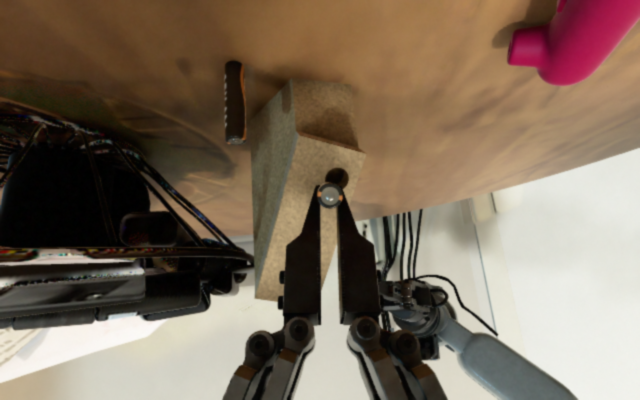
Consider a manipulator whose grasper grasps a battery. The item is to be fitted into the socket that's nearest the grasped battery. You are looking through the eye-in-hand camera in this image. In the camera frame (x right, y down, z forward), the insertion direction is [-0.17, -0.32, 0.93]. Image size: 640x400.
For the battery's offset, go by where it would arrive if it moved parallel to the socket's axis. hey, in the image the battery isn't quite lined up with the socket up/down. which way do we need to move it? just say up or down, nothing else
up
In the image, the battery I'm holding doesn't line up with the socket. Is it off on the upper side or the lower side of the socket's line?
lower
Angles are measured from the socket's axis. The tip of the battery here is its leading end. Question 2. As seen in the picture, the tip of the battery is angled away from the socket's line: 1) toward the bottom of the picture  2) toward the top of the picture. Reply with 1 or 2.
1
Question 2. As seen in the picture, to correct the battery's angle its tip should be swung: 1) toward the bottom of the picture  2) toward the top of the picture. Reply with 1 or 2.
2
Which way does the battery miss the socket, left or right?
left
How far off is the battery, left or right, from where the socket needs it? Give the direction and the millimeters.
6.2 mm left
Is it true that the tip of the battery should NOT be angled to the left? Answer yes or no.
no
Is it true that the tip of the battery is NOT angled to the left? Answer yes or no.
yes
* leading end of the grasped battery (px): (326, 191)
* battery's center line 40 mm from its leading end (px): (329, 195)
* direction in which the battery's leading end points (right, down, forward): [-0.01, -0.06, 1.00]
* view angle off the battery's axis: 3°
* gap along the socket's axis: 2.9 mm
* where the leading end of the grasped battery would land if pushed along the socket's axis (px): (325, 190)
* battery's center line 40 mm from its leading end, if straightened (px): (344, 219)
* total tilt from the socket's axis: 17°
